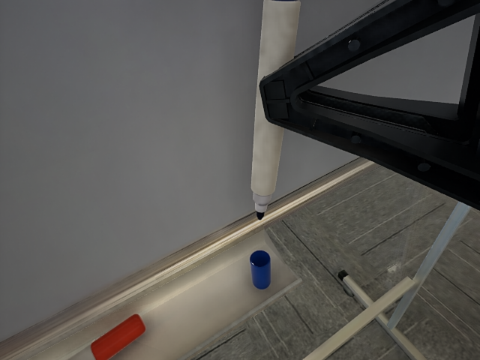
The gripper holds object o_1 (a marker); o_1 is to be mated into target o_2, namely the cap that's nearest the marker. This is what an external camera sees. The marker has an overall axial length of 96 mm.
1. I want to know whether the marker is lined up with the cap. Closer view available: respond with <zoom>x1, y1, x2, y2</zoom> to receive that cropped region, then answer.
<zoom>180, 160, 330, 310</zoom>
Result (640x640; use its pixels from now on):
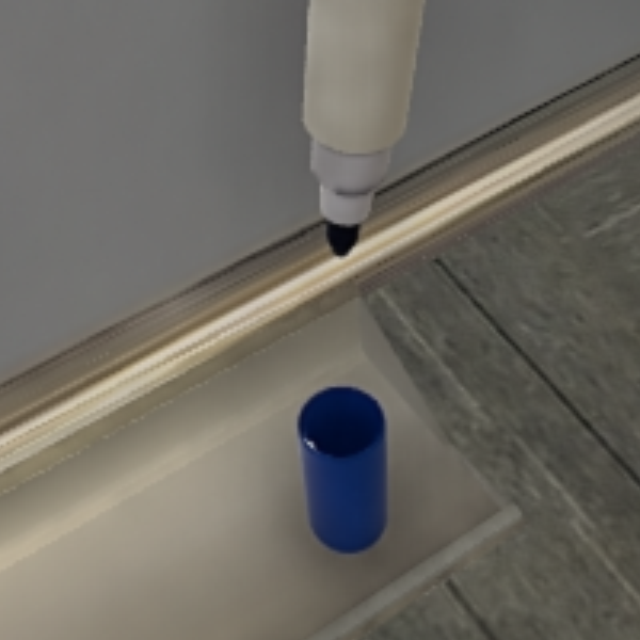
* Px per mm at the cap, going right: 8.4
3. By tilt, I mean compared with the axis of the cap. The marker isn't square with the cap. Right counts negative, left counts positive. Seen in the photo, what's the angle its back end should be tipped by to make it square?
6°
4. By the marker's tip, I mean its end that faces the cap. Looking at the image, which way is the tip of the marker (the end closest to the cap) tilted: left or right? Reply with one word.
left
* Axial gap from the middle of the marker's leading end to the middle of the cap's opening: 18.8 mm
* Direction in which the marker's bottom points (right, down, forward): [-0.03, 0.78, 0.63]
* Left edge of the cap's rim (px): (303, 423)
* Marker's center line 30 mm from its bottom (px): (361, 46)
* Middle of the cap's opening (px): (341, 422)
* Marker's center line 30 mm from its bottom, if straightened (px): (331, 53)
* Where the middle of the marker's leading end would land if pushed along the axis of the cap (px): (344, 352)
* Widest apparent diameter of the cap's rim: 75 px
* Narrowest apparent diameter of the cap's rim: 65 px
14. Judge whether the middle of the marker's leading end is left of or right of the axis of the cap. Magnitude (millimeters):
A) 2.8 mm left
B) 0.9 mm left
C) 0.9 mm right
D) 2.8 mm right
C
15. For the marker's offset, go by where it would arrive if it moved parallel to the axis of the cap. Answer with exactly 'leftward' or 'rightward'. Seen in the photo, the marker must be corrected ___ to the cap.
leftward
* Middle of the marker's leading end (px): (340, 254)
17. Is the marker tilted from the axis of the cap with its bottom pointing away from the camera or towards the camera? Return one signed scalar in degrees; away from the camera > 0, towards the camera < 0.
-2
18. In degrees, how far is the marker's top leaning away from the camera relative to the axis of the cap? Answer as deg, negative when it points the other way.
2
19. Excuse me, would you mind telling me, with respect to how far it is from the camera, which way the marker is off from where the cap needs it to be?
Too far from the camera
